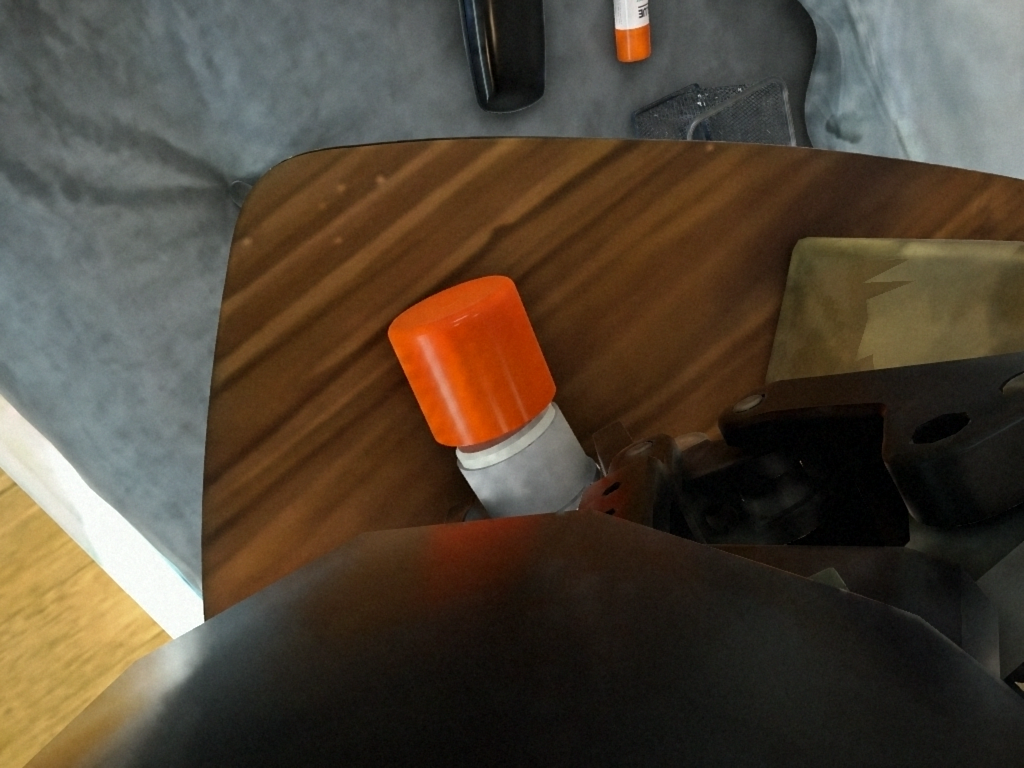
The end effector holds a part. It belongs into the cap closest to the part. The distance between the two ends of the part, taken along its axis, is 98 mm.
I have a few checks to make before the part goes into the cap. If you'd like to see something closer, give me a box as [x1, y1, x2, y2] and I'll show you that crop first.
[370, 310, 590, 530]
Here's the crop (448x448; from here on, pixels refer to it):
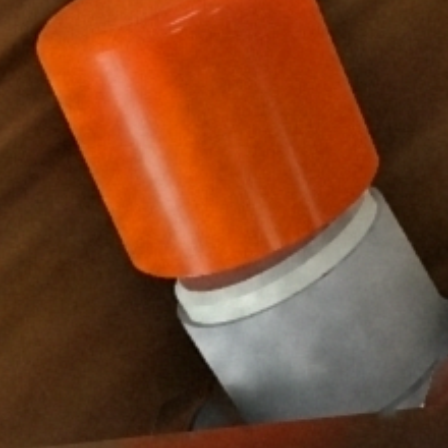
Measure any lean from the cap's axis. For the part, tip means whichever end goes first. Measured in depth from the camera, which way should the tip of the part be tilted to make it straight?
Toward the camera
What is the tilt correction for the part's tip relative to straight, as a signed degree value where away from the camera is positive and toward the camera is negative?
-2°
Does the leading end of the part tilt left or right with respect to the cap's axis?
Left
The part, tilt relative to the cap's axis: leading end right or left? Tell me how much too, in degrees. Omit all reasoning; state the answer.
8 degrees left
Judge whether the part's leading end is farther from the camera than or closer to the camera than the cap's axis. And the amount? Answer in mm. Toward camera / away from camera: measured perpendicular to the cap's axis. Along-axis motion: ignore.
0 mm
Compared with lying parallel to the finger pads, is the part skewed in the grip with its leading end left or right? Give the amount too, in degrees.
1 degree left
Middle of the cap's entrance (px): [255, 206]
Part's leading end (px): [263, 228]
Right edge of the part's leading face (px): [359, 172]
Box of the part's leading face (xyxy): [169, 165, 359, 296]
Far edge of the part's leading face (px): [250, 196]
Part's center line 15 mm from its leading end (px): [334, 343]
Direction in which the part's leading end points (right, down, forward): [-0.49, -0.82, -0.30]
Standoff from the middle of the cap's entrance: 3 mm
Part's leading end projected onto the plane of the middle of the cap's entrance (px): [254, 207]
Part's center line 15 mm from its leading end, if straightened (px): [316, 350]
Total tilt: 8 degrees
